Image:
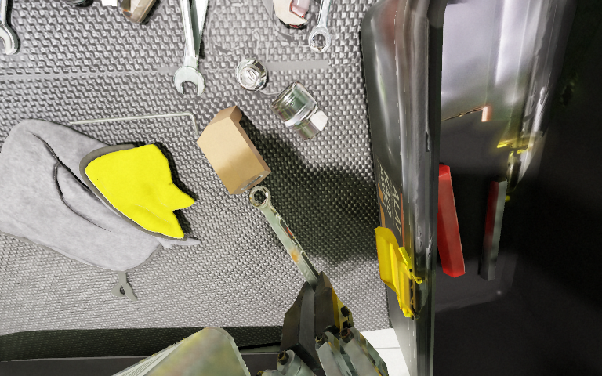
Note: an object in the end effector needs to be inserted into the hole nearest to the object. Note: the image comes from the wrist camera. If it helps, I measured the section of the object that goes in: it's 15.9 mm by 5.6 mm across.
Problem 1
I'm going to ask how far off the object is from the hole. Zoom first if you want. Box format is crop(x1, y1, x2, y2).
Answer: crop(200, 160, 310, 270)
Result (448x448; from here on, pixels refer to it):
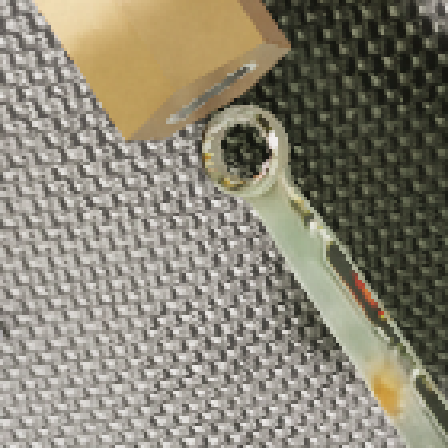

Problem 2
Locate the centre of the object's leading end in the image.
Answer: (220, 113)

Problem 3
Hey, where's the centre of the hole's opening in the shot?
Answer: (211, 93)

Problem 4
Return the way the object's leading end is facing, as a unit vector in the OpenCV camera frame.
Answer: [-0.54, -0.83, 0.12]

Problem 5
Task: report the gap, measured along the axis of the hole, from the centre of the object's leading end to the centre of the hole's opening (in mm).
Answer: 3.4

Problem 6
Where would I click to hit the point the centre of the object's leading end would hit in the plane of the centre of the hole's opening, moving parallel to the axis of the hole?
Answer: (209, 97)

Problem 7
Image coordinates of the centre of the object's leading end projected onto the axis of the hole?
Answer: (222, 108)

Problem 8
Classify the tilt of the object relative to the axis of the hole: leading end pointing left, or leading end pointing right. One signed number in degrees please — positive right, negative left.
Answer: 1

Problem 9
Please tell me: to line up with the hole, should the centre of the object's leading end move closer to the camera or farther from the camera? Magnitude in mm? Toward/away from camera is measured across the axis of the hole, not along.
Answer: Hard to tell from this view: somewhere between 10.0 mm closer and 1.0 mm farther. A closer look or another angle would help.

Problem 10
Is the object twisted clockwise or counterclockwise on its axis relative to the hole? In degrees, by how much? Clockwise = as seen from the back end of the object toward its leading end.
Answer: 8° counterclockwise
